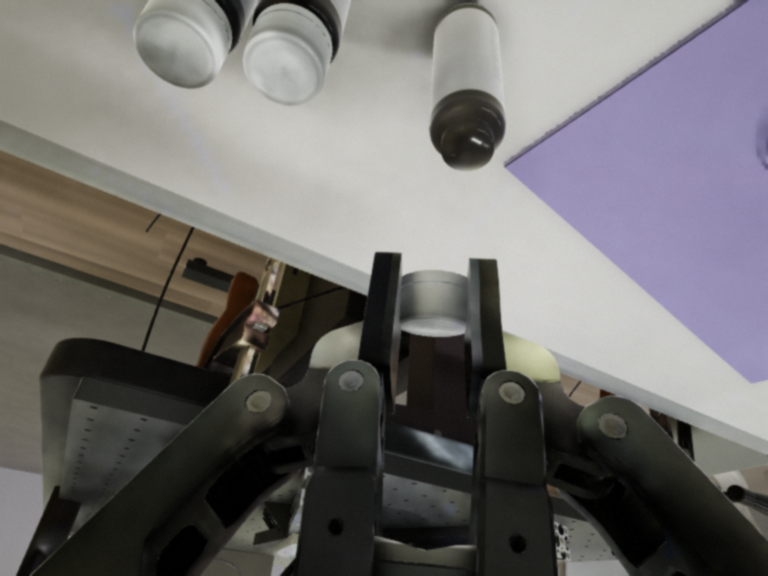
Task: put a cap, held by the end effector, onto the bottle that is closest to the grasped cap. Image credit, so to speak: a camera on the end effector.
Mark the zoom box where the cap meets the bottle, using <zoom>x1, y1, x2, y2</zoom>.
<zoom>330, 60, 620, 350</zoom>
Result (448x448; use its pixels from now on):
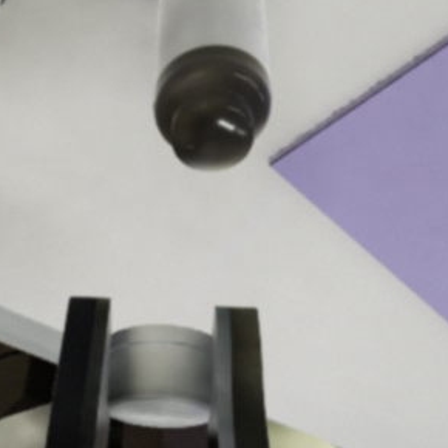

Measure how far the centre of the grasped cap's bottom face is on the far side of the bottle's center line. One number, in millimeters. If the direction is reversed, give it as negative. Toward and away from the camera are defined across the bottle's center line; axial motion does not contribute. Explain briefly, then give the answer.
Leading end at (162, 344), bottle at (212, 141)
Gap along the axis ≈ 39.5 mm
Pushed straight on, it lands at (167, 194)
Its miss has a component of 52.4 px away from the camera
Scale that way ≈ 3.67 px/mm
Offset = 52.4 / 3.67 = 14.3 mm
Answer: 14.3

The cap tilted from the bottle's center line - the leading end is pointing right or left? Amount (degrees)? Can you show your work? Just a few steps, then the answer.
Leading end at (162, 344)
10 mm back along its center line: (160, 395)
If it were straight, that would be at (161, 390)
The difference has a component of 1.1 px left
At about 5.54 px/mm, that's 1.1 / 5.54 = 0.2 mm
Its rear end leans asin(0.2 / 10) = 1° that way, so its leading end points right
Answer: Right, 1°

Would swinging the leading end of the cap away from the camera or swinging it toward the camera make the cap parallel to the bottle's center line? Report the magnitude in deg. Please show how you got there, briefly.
If it were straight, the cap would be seen about 55° from end-on
It's seen about 70° from end-on
Its rear end leans 70 - 55 = 15° away from the camera, so its leading end points toward the camera
Answer: Away, 15°

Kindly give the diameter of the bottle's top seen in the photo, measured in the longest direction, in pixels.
82 px

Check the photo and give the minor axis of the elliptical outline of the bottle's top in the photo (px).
63 px

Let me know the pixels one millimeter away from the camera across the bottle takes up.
4.0
